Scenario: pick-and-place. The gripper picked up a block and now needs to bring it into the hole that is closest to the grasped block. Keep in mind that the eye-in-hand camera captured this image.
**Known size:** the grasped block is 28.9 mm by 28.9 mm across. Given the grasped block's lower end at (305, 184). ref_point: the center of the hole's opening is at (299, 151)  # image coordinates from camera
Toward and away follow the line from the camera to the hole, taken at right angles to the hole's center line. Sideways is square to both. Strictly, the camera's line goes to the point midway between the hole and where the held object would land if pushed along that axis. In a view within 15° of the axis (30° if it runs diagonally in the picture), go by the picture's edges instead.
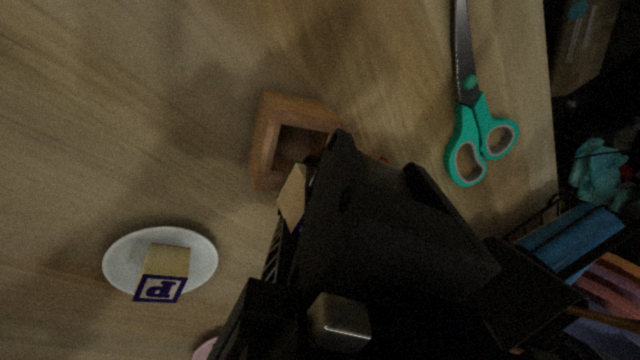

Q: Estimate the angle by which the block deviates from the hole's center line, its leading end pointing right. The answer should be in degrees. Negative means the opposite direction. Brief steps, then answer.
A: Leading end at (305, 184)
10 mm back along its center line: (310, 195)
If it were straight, that would be at (309, 193)
The difference has a component of 0.3 px right
At about 1.68 px/mm, that's 0.3 / 1.68 = 0.2 mm
Its rear end leans asin(0.2 / 10) = 1° that way, so its leading end points left
Answer: -1
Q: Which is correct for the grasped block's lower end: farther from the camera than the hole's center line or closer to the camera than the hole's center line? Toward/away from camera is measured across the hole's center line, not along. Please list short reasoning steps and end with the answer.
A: Leading end at (305, 184), hole at (299, 151)
Gap along the axis ≈ 9.4 mm
Pushed straight in, it lands at (301, 176)
Its miss has a component of 22.5 px farther from the camera
Scale that way ≈ 1.32 px/mm
Offset = 22.5 / 1.32 = 17.0 mm
Answer: Farther
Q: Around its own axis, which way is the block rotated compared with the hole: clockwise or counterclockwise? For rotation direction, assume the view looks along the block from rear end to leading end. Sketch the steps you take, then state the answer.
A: Across its leading end, its midline runs from (295, 201) to (315, 166)
Matched to the hole, that would run from (298, 201) to (312, 165)
So it's rolled about 10° clockwise
Answer: Clockwise
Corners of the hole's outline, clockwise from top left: (281, 124), (329, 132), (315, 175), (270, 170)
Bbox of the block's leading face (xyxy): [275, 161, 334, 203]
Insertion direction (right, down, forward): [-0.32, -0.53, 0.78]
